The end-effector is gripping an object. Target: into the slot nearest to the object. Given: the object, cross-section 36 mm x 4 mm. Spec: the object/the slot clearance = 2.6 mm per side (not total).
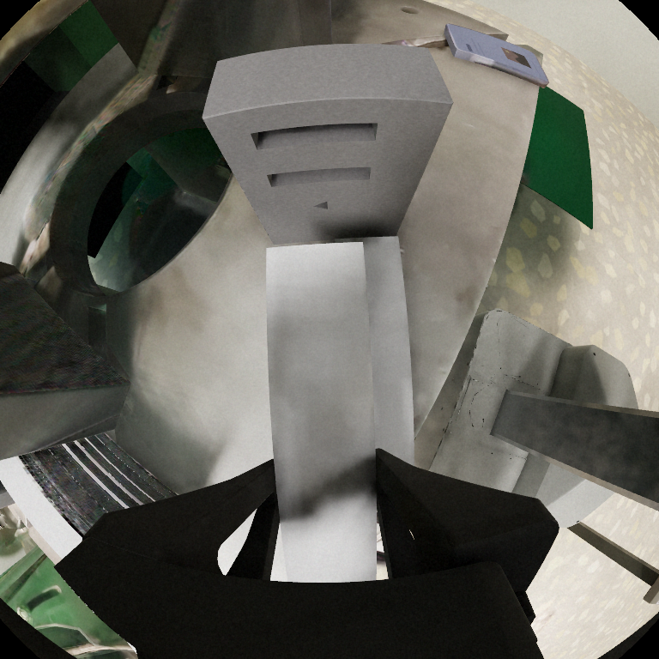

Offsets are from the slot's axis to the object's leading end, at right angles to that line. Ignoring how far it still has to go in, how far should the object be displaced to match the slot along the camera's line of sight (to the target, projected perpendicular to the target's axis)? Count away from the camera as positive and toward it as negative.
-2.5 mm
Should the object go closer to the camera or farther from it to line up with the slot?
Closer
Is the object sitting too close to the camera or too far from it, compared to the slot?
Too far
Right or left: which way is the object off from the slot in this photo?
It's off to the left.
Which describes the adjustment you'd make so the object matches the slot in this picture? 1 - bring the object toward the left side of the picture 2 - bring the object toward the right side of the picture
2
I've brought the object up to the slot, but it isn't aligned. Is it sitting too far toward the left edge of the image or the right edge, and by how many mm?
The left edge, 3.3 mm
